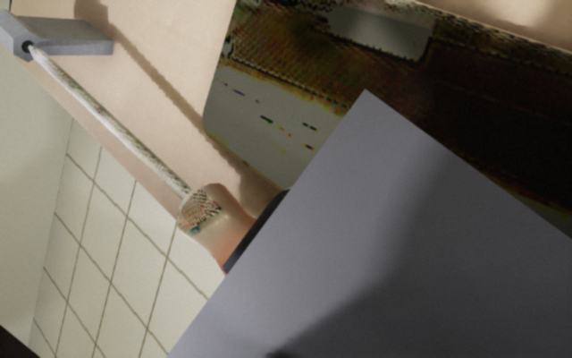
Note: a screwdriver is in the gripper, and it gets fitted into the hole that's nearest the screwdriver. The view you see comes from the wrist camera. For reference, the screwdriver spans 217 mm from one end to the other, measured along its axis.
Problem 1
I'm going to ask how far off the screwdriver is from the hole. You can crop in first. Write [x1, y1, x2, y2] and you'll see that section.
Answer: [0, 0, 100, 100]
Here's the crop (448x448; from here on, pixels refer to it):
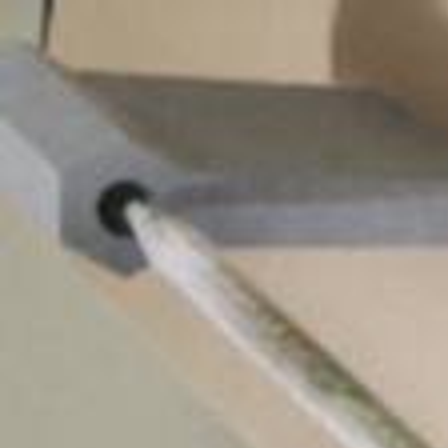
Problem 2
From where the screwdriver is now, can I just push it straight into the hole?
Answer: No. Tilt the screwdriver's tail end 4.6° to the left and 7.8° toward the top of the picture, pivoting on its leading end. Then guide it straight in.
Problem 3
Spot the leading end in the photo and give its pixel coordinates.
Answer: [135, 209]
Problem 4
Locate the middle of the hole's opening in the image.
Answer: [127, 209]
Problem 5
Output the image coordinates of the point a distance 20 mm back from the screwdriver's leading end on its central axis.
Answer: [226, 294]
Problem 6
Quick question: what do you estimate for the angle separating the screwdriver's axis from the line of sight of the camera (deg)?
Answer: 33.9°
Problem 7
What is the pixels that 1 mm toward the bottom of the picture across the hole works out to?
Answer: 9.4
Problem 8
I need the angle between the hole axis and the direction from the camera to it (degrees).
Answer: 24.7°
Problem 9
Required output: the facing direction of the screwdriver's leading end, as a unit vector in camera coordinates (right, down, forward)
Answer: [-0.69, -0.54, 0.48]
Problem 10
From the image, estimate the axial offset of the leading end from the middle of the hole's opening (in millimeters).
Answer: 1.7 mm
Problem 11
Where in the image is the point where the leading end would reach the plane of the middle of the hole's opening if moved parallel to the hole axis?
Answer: [129, 204]
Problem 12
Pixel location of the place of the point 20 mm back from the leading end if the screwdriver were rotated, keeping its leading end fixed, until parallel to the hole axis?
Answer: [204, 275]
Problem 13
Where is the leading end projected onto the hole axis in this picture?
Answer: [132, 214]
